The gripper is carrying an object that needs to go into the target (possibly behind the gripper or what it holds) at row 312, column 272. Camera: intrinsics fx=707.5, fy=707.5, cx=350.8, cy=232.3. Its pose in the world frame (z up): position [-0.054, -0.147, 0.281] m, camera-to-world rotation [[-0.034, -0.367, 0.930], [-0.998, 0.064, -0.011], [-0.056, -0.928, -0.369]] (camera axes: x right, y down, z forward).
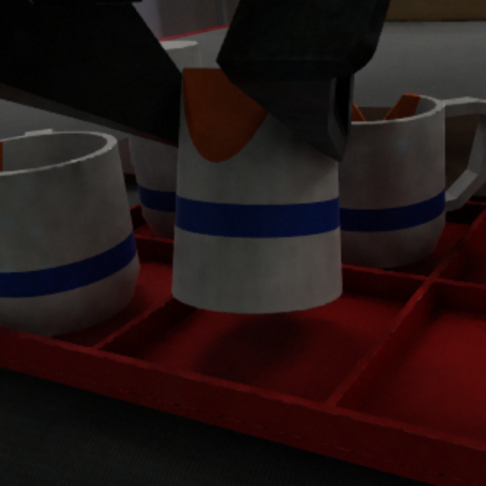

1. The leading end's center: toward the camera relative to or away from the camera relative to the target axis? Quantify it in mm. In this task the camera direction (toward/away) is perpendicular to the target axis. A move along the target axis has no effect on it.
1.3 mm toward

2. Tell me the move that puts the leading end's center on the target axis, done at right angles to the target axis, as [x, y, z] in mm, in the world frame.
[1.7, -3.5, 0.0]

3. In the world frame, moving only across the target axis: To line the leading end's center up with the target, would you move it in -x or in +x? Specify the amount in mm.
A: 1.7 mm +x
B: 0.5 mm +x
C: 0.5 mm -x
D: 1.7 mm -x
A

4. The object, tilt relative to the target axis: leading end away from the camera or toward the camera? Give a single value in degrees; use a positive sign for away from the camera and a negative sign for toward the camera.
-10.6

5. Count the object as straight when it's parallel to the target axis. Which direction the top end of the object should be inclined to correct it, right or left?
It should be inclined to the left.

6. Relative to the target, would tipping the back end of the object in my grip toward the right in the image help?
No

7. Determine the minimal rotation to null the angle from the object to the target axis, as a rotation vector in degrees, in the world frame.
[-5, -11, 0]

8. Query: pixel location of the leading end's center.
(258, 289)

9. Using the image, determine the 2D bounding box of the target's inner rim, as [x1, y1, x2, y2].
[96, 252, 426, 404]

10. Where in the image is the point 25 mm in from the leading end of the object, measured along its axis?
(258, 209)

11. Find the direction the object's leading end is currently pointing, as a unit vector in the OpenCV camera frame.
[-0.03, 0.98, 0.18]

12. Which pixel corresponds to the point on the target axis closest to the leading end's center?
(270, 286)

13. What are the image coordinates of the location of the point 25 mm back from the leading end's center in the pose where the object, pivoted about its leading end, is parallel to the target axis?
(249, 213)

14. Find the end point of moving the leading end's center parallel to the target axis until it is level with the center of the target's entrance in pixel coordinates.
(261, 315)
